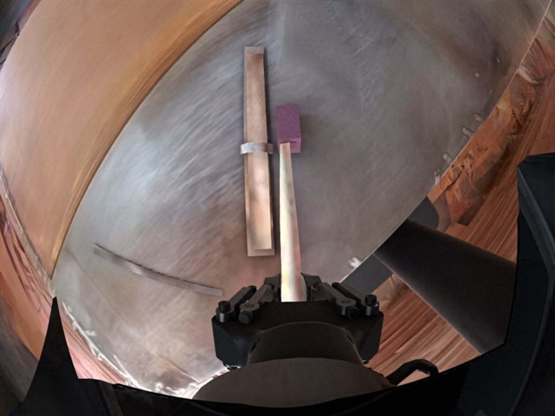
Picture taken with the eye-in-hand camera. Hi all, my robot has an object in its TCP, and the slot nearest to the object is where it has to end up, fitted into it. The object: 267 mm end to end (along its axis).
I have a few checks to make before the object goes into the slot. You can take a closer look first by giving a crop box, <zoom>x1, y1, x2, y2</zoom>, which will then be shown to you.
<zoom>230, 90, 330, 190</zoom>
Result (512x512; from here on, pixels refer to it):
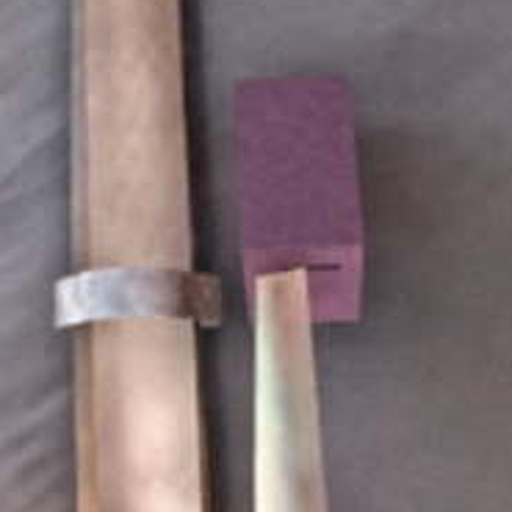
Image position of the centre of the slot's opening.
(310, 268)
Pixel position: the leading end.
(280, 272)
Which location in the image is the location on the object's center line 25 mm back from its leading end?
(285, 357)
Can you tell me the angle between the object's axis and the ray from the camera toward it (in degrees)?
52
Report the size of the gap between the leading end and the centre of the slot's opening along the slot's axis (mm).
1.1
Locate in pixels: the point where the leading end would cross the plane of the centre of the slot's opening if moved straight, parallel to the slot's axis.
(280, 268)
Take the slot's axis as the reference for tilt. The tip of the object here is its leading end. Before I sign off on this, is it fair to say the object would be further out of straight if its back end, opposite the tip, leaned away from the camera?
No
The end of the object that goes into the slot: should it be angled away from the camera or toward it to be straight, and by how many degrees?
Toward the camera, 9°
